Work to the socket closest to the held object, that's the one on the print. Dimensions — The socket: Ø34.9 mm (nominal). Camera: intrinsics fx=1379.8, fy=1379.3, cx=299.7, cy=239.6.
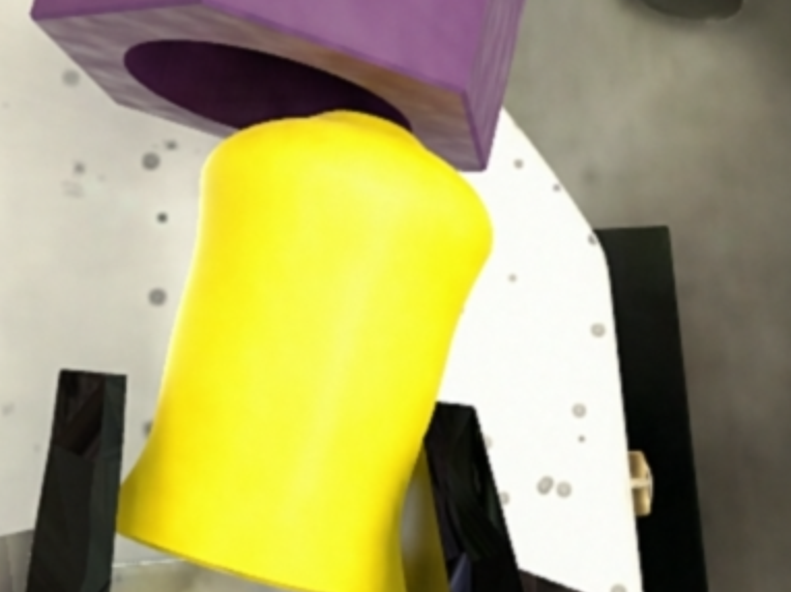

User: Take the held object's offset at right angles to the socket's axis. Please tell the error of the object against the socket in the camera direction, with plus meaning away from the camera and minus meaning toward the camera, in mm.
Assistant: -9.4 mm
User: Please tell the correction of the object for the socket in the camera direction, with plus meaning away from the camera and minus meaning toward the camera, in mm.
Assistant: +9.4 mm
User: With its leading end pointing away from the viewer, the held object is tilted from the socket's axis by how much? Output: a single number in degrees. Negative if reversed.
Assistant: -4
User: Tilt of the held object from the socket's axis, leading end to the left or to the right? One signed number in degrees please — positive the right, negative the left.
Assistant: +1
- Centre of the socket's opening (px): (267, 99)
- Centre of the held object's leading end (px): (370, 120)
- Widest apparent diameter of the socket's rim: 298 px
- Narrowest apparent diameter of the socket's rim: 82 px
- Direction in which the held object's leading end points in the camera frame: [0.26, -0.96, 0.12]
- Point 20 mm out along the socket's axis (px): (224, 261)
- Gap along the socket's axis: 2.0 mm
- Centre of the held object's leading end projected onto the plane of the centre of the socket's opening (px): (375, 103)
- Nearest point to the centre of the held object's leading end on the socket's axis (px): (263, 115)
